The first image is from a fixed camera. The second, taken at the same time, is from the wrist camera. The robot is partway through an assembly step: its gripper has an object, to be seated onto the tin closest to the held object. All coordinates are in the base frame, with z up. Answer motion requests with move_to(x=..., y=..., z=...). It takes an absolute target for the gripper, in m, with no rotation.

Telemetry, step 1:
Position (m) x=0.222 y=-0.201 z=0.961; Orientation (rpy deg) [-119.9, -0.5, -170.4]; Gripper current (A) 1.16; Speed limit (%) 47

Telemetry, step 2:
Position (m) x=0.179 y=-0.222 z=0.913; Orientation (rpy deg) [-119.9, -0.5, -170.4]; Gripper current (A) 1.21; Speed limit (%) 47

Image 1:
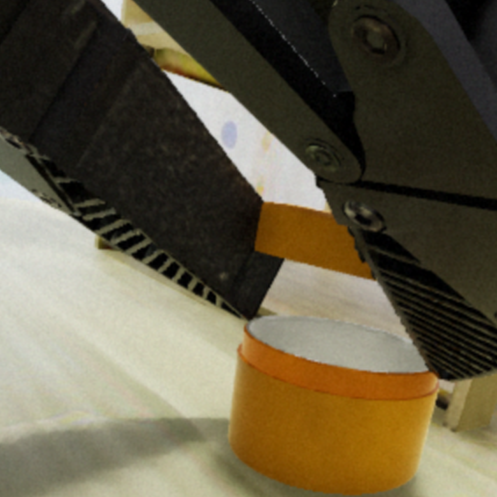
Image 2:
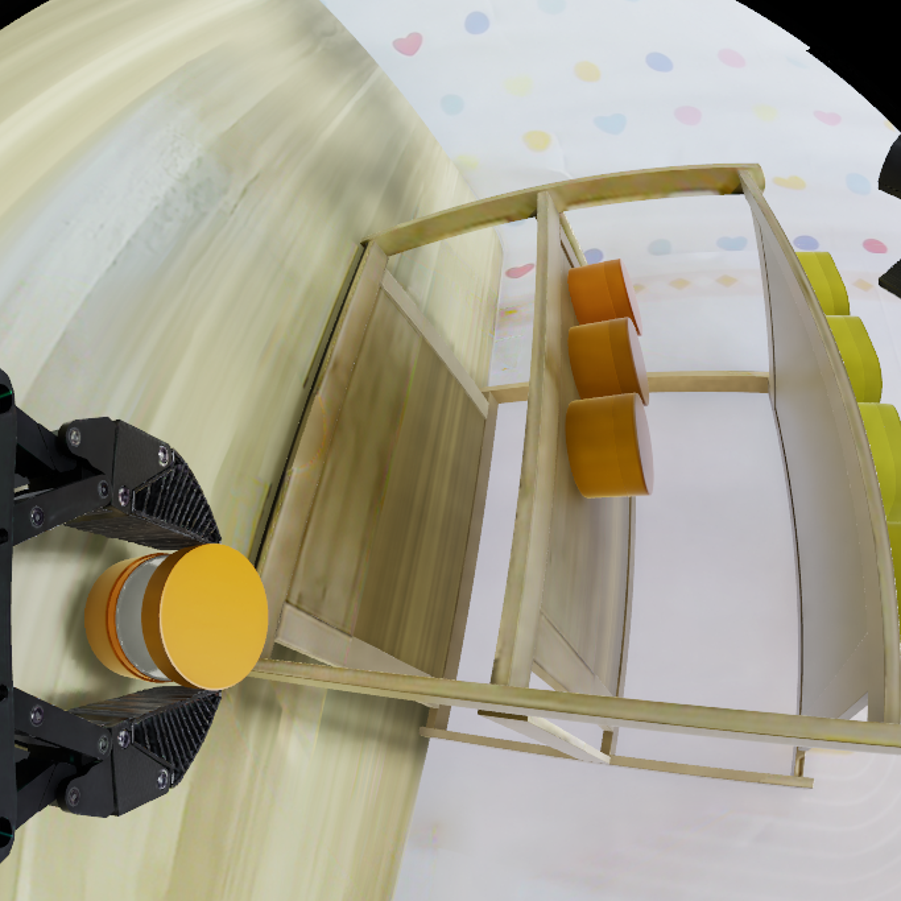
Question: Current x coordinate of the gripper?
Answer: 0.179
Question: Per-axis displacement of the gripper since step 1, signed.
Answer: x=-0.043 y=-0.021 z=-0.048
